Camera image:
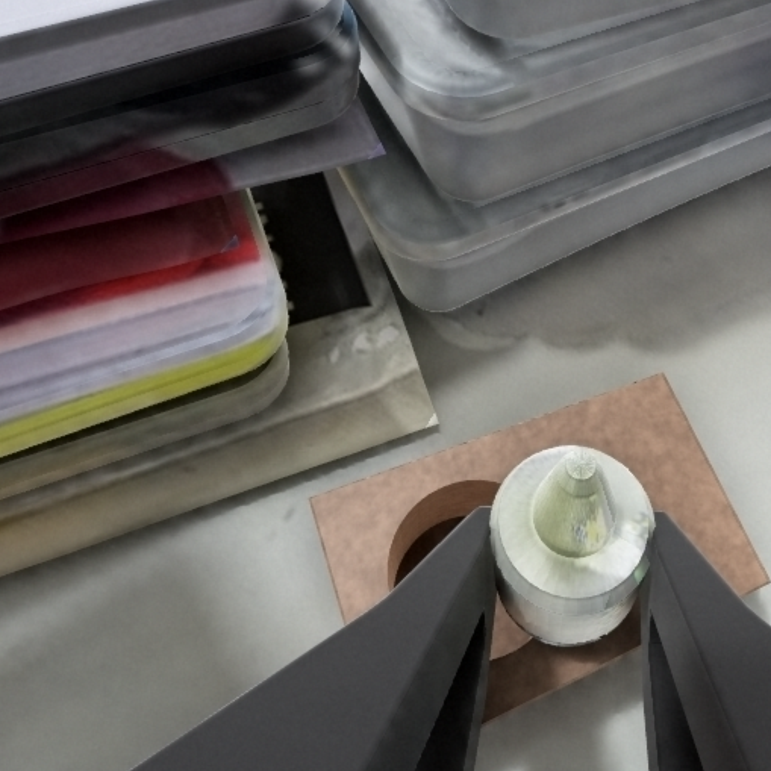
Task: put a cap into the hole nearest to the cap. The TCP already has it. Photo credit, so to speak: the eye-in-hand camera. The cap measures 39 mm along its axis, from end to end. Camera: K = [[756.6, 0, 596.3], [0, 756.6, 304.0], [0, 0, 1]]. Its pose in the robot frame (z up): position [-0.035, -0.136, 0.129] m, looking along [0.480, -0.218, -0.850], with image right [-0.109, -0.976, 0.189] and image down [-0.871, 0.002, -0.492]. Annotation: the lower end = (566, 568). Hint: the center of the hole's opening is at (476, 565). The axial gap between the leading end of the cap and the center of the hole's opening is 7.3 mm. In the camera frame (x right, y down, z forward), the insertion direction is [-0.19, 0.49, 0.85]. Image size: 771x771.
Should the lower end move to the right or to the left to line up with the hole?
left
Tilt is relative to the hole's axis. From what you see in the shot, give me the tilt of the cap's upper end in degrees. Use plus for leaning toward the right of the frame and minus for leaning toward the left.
-8°
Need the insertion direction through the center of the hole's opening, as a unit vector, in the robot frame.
[0.00, 0.00, -1.00]
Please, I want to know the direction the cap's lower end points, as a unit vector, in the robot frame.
[-0.13, -0.12, -0.98]
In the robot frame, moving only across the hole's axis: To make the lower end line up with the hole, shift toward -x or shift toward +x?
+x
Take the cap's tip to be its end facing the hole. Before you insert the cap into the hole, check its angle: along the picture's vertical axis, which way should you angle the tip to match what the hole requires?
Up
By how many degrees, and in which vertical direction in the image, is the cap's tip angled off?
6° down
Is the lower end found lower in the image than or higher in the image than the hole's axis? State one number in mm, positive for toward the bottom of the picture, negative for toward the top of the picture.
+1.3
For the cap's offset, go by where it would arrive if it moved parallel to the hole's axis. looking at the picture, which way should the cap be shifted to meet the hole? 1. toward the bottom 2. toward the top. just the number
2
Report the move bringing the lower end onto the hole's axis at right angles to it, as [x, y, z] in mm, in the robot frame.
[2.8, 13.3, 0.0]
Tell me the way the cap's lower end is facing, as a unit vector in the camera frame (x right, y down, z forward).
[-0.06, 0.59, 0.80]
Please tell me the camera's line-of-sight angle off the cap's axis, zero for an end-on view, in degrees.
17 degrees
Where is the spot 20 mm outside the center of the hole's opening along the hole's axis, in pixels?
(483, 537)
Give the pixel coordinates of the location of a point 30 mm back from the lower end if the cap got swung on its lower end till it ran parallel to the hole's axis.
(604, 520)
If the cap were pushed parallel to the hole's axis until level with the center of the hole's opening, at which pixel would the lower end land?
(559, 577)
